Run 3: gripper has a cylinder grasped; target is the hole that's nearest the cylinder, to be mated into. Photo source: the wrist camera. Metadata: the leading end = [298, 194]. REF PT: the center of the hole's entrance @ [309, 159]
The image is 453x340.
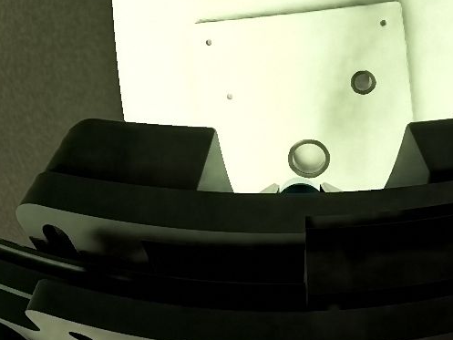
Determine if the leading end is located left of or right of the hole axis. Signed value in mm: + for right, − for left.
-3.6
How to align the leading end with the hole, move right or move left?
Right
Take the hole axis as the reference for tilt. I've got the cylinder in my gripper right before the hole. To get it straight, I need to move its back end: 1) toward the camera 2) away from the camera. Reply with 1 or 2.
2
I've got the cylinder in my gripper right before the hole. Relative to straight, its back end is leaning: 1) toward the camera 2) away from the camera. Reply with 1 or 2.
1
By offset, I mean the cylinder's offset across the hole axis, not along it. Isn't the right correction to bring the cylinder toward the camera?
Yes
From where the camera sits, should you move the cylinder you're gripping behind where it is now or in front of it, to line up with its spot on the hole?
In front
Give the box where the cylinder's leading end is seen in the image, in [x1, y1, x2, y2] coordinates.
[280, 176, 316, 211]
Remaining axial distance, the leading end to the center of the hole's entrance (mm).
35.5 mm
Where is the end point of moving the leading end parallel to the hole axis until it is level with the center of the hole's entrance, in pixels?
[301, 168]
